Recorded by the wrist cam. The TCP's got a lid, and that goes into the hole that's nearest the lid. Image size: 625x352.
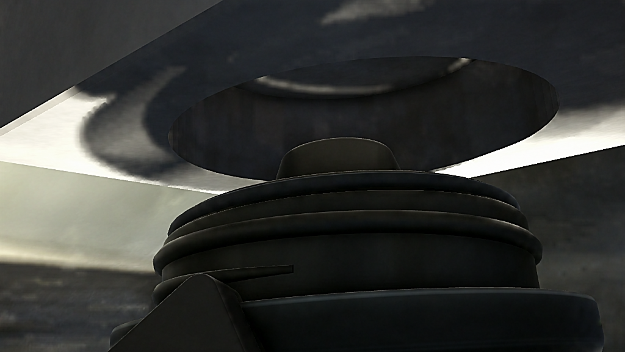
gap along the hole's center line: 2.2 mm
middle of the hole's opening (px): (360, 139)
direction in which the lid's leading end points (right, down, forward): [-0.06, -0.94, 0.33]
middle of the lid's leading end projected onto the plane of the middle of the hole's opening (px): (335, 149)
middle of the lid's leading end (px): (336, 158)

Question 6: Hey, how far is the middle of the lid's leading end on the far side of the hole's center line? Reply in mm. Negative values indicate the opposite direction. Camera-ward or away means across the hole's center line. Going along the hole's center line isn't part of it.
5.9

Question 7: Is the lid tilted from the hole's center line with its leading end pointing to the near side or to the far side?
far side
